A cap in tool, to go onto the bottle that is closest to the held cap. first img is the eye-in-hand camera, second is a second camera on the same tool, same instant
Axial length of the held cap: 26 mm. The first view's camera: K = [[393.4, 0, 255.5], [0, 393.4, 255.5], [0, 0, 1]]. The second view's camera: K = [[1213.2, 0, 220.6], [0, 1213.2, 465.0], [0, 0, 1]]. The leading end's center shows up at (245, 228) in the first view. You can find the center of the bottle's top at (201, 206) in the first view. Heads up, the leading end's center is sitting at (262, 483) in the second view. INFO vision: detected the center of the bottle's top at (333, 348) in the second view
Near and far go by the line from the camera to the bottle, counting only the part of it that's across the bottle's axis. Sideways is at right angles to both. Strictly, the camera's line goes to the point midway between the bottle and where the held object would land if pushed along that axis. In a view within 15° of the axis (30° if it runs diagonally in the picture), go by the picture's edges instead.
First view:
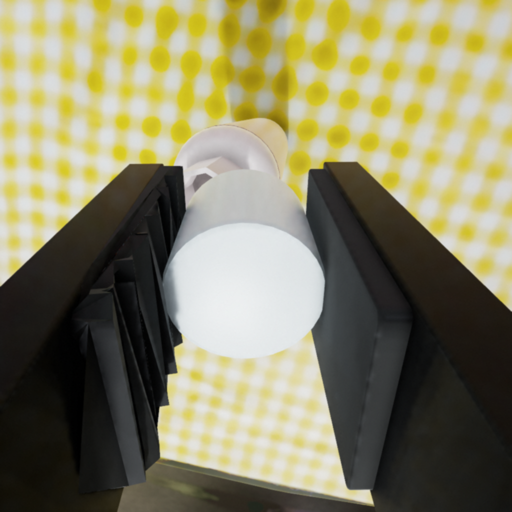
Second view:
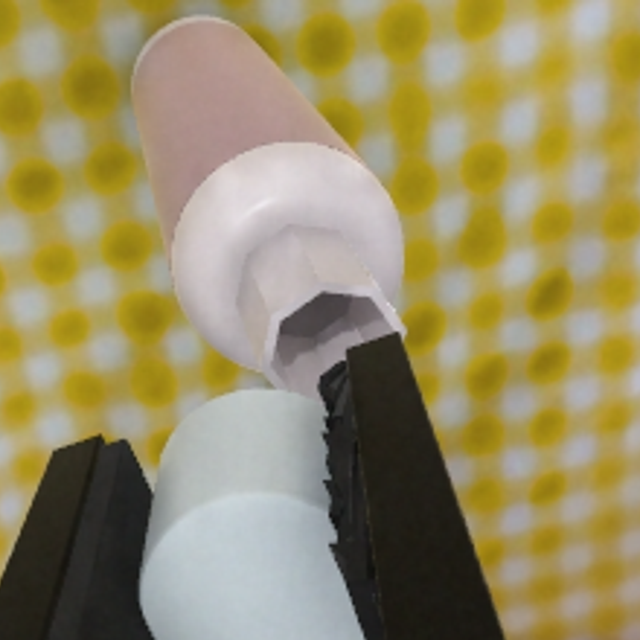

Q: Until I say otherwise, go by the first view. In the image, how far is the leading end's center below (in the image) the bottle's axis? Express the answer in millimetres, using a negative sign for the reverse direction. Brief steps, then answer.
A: Leading end at (245, 228), bottle at (201, 206)
Gap along the axis ≈ 22.2 mm
Pushed straight on, it lands at (257, 203)
Its miss has a component of 4.7 px toward the top of the picture
Scale that way ≈ 3.67 px/mm
Offset = 4.7 / 3.67 = 1.3 mm
=> -1.3
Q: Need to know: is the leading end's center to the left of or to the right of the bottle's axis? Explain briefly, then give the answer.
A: Leading end at (245, 228), bottle at (201, 206)
Gap along the axis ≈ 22.2 mm
Pushed straight on, it lands at (257, 203)
Its miss has a component of 55.3 px to the right
Scale that way ≈ 3.7 px/mm
Offset = 55.3 / 3.7 = 14.9 mm
=> Right
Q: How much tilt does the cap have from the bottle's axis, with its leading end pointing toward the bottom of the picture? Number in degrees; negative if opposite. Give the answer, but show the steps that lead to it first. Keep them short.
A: Leading end at (245, 228)
20 mm back along its center line: (244, 278)
If it were straight, that would be at (228, 265)
The difference has a component of 13.1 px toward the bottom of the picture
At about 5.51 px/mm, that's 13.1 / 5.51 = 2.4 mm
Its tail end leans asin(2.4 / 20) = 7° that way, so its leading end points toward the top of the picture
=> -7
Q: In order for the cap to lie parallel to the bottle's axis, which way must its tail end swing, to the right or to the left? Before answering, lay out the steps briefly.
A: Leading end at (245, 228)
20 mm back along its center line: (244, 278)
If it were straight, that would be at (228, 265)
The difference has a component of 16.0 px to the right
At about 5.96 px/mm, that's 16.0 / 5.96 = 2.7 mm
Its tail end leans asin(2.7 / 20) = 8° that way, so its leading end points to the left
=> Left
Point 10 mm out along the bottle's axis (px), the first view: (192, 216)
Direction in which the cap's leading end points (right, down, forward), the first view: [-0.02, -0.48, 0.88]
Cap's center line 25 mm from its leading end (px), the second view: (261, 597)
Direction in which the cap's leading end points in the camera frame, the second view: [0.03, -0.47, 0.88]
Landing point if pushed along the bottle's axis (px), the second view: (236, 398)
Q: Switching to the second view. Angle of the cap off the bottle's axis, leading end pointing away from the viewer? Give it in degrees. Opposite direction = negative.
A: +7
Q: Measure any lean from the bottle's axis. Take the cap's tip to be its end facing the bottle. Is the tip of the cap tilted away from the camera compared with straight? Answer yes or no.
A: yes
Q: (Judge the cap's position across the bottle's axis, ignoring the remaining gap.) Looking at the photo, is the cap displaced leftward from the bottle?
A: Yes
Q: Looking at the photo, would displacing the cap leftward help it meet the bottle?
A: No
